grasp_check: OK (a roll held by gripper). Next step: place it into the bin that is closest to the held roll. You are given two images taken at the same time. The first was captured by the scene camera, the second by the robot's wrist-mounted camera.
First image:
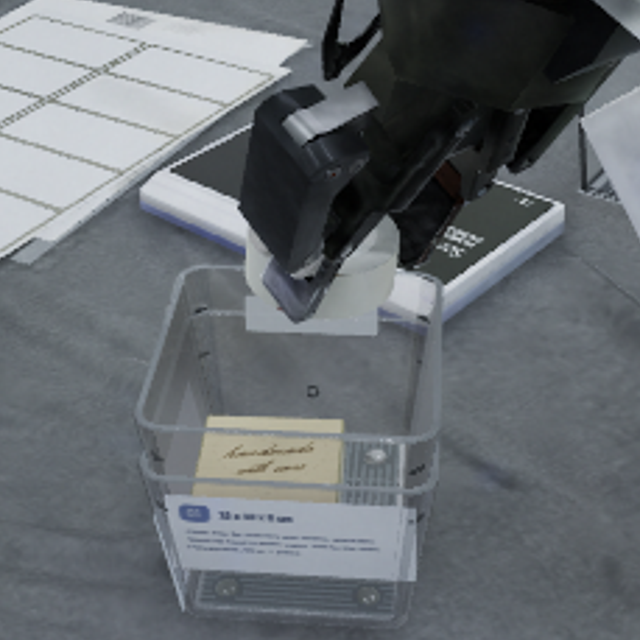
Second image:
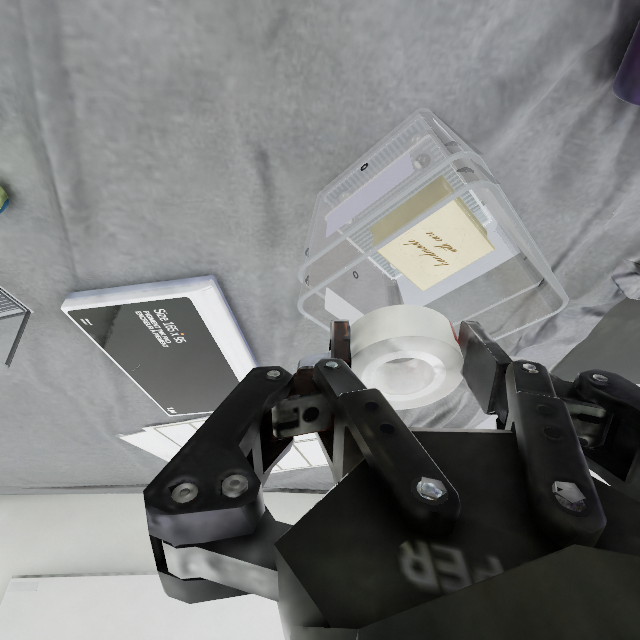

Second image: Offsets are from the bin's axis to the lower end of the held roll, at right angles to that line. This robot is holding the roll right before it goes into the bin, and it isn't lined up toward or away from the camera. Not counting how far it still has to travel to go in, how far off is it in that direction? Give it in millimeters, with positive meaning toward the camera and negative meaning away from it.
-2.7 mm

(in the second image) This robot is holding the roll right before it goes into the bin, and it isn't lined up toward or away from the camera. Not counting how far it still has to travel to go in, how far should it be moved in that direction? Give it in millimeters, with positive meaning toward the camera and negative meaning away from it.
+2.7 mm

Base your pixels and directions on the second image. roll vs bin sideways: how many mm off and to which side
20.7 mm, left

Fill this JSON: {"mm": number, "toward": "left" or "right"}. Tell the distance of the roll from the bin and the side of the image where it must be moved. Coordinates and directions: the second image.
{"mm": 20.7, "toward": "right"}

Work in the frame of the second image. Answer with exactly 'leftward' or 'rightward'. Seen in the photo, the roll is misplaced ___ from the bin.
leftward

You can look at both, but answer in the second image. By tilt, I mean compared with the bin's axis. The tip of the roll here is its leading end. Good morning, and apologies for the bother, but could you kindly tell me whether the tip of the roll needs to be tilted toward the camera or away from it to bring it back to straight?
Toward
